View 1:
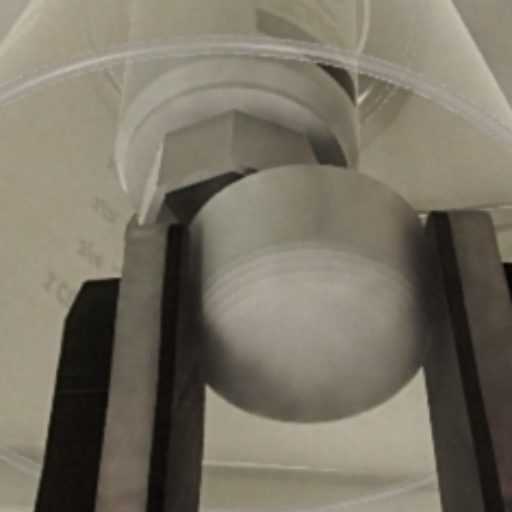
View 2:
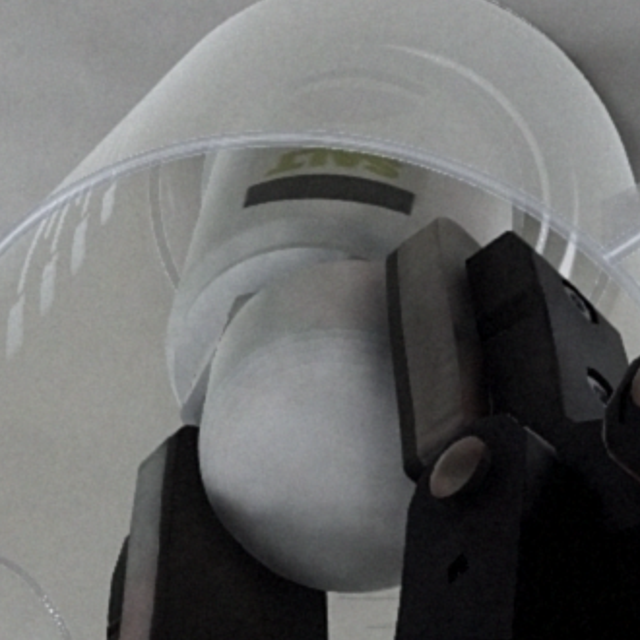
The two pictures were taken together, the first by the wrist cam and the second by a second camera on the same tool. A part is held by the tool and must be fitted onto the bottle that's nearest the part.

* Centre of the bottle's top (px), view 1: (235, 241)
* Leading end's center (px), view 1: (305, 268)
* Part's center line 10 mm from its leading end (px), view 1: (308, 324)
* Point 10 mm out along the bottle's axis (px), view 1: (232, 296)
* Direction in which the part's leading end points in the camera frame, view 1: [-0.03, -0.68, 0.73]
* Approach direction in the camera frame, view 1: [-0.03, -0.72, 0.69]
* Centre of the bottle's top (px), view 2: (301, 429)
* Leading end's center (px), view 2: (362, 406)
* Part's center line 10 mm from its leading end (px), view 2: (349, 450)
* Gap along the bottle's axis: 5 mm
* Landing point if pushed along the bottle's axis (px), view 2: (367, 383)
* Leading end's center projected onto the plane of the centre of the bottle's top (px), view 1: (304, 241)
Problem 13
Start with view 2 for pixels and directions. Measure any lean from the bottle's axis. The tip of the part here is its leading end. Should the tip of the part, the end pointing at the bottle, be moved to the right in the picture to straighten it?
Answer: No
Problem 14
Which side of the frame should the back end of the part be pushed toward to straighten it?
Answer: Right
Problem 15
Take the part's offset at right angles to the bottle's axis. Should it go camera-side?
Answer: No.
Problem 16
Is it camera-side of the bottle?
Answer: Yes.
